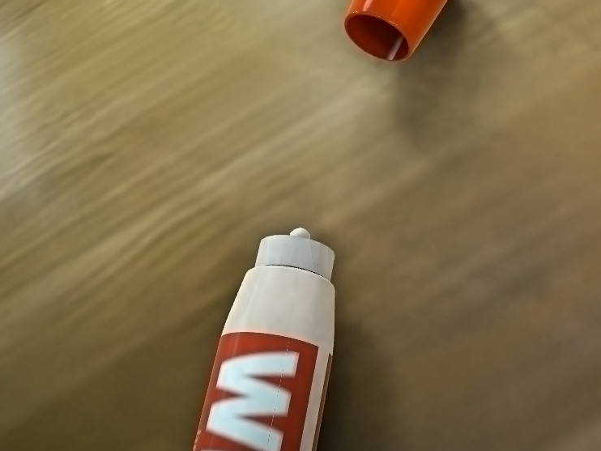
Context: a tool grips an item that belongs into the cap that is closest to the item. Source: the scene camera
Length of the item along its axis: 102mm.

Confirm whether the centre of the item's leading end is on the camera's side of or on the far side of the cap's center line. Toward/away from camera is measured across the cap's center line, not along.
Far side
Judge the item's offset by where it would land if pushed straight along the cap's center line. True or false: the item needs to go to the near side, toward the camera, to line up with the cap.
True
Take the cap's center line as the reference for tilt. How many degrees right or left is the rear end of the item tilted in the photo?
15° right.
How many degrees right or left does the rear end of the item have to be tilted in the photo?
15° left.
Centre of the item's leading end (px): [302, 228]
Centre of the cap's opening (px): [377, 37]
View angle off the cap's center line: 58°
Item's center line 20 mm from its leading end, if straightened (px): [245, 336]
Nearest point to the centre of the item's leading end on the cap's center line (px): [280, 215]
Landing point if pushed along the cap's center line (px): [395, 51]
